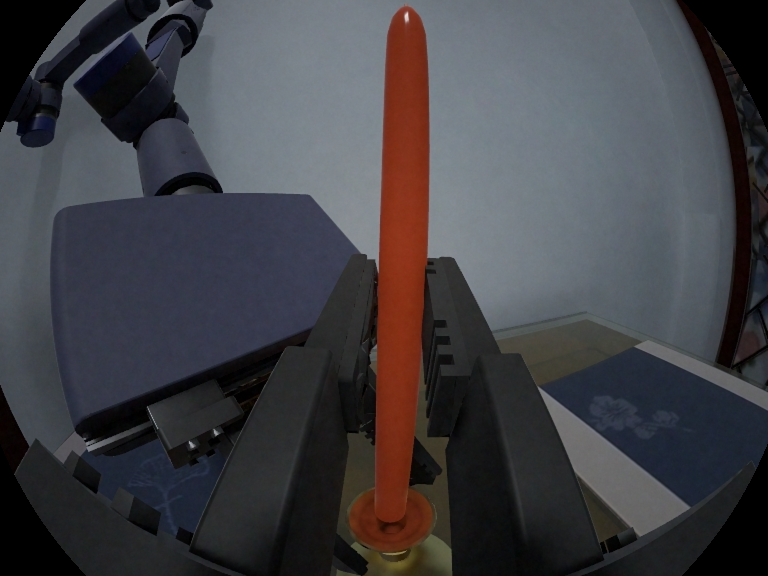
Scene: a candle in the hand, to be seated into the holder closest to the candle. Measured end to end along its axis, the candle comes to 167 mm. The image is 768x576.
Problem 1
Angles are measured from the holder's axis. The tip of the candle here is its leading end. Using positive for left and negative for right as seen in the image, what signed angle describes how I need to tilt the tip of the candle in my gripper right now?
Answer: -5°
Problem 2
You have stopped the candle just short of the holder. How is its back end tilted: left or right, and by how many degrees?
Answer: Right, 5°
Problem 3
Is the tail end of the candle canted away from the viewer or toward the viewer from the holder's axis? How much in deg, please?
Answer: 1° toward
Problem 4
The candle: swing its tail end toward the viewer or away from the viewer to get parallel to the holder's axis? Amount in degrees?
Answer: 1° away
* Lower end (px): [389, 511]
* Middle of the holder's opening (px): [390, 514]
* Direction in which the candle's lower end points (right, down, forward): [-0.02, 0.98, 0.21]
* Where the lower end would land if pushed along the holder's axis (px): [390, 513]
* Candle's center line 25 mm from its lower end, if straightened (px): [385, 472]
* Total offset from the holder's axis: 0.6 mm
